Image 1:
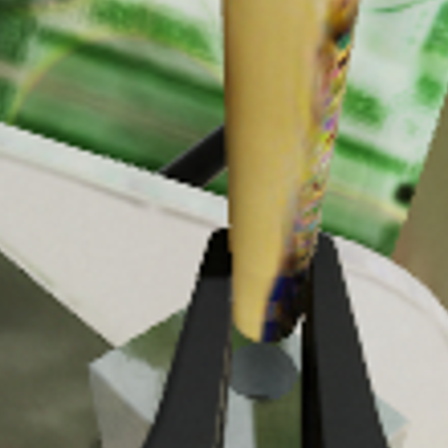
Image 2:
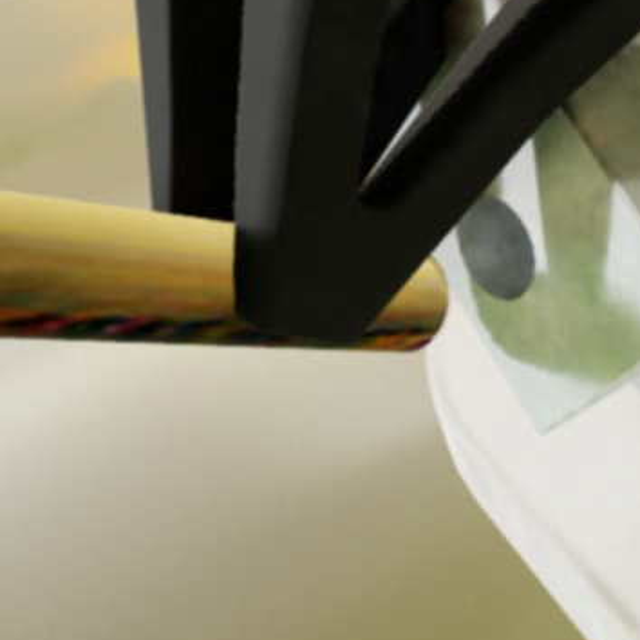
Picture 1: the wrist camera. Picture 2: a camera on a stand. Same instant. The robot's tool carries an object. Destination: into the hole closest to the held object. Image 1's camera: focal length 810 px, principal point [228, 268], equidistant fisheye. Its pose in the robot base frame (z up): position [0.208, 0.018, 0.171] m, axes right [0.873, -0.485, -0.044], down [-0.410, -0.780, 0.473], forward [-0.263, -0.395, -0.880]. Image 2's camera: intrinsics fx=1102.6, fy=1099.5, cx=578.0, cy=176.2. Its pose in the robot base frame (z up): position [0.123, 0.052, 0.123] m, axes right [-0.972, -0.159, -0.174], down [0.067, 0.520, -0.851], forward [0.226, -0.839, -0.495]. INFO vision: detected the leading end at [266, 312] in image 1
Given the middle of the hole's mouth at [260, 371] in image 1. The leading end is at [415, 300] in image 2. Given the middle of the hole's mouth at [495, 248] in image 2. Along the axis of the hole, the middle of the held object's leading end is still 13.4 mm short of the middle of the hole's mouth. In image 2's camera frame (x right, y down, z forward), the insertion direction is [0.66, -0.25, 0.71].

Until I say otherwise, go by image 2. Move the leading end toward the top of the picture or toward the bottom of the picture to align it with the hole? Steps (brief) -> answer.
Leading end at [415, 300], hole at [495, 248]
Gap along the axis ≈ 13.4 mm
Pushed straight in, it lands at [494, 266]
Its miss has a component of 16.7 px toward the bottom of the picture
Scale that way ≈ 7.71 px/mm
Offset = 16.7 / 7.71 = 2.2 mm
Answer: up
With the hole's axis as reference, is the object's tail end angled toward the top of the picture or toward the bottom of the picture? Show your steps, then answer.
Leading end at [415, 300]
30 mm back along its center line: [201, 281]
If it were straight, that would be at [190, 397]
The difference has a component of 101.2 px toward the top of the picture
At about 9.88 px/mm, that's 101.2 / 9.88 = 10.2 mm
Its tail end leans asin(10.2 / 30) = 20° that way, so its leading end points toward the bottom of the picture
Answer: up
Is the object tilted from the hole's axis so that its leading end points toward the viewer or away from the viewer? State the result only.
away
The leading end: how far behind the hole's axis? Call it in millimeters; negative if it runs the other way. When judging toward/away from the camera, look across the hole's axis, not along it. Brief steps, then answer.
Image 2: leading end at [415, 300], hole at [495, 248]
Image 1: leading end at [266, 312], hole at [260, 371]
Let g be the gap along the axis, d the offset away from image 2's camera, and s the offset downward in image 2
s ≈ 2.2 mm
In image 2 it looks 11.3 mm out along the axis: 0.77 g + 0.64 d - 0.01 s = 11.3
In image 1 it looks 0.2 mm across the axis (right is positive): 0.84 d - 0.54 s = 0.2
Solving: g = 13.3 mm, d = 1.7 mm
Answer: 1.7
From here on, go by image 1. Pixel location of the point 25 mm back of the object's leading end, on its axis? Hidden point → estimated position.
[271, 255]
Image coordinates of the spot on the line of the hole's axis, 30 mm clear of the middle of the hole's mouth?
[269, 253]
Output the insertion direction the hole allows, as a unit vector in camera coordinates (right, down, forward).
[-0.02, 0.73, 0.68]
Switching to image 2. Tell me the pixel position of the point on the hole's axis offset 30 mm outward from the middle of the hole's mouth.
[299, 329]
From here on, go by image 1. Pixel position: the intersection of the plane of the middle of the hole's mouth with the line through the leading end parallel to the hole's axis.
[262, 360]
